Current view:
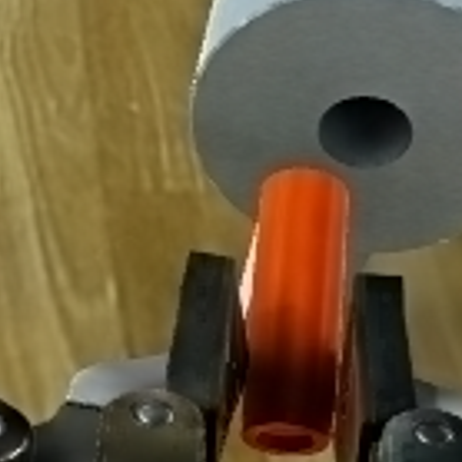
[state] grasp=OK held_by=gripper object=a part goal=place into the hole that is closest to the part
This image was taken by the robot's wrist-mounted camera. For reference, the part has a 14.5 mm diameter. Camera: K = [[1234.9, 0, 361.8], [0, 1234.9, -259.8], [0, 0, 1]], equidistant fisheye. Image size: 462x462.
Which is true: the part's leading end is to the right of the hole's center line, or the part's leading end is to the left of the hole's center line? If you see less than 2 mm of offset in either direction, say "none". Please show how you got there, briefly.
Leading end at (304, 192), hole at (365, 133)
Gap along the axis ≈ 16.3 mm
Pushed straight in, it lands at (311, 131)
Its miss has a component of 53.8 px left
Scale that way ≈ 5.6 px/mm
Offset = 53.8 / 5.6 = 9.6 mm
=> Left

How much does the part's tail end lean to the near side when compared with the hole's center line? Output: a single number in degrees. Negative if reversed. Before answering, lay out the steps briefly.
If it were straight, the part would be seen about 43° from end-on
It's seen about 56° from end-on
Its tail end leans 56 - 43 = 13° to the far side, so its leading end points to the near side
=> -13

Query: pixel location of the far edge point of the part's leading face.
(303, 215)

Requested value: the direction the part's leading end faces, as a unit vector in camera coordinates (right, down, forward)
[0.03, -0.57, 0.82]

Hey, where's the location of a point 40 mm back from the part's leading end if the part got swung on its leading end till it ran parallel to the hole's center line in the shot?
(286, 373)
